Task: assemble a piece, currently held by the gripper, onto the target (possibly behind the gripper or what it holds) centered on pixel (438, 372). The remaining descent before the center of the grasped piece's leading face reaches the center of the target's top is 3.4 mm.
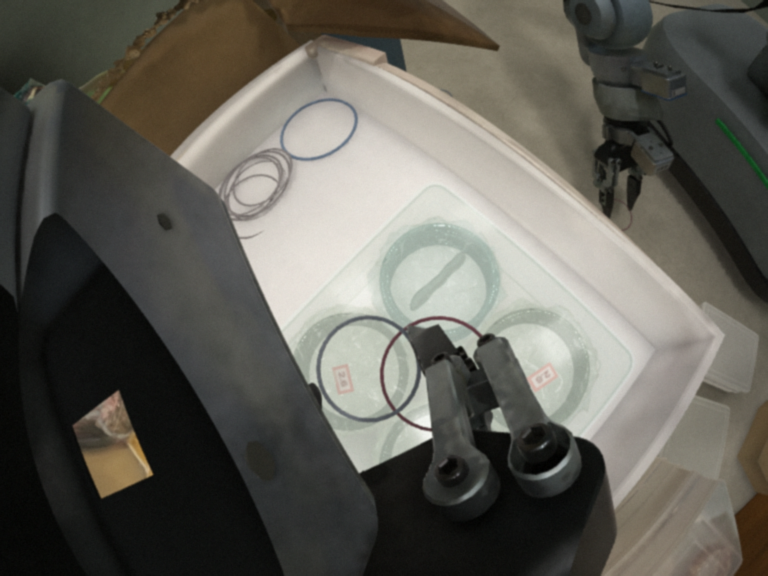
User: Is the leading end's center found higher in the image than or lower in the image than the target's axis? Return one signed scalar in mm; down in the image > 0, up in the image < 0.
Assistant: -2

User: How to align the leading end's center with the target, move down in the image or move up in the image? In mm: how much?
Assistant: 2 mm down

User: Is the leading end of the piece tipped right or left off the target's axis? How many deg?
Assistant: Hard to tell from this view: somewhere between 6° left and 45° right. A closer look or another angle would help.

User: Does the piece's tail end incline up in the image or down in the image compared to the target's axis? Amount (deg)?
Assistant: Unclear from this view: somewhere between 9° up and 42° down. A closer look or another angle would help.
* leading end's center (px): (367, 368)
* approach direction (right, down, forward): [0.19, 0.25, 0.95]
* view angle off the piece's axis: 14°
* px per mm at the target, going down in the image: 2.2
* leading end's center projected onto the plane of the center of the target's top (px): (369, 369)
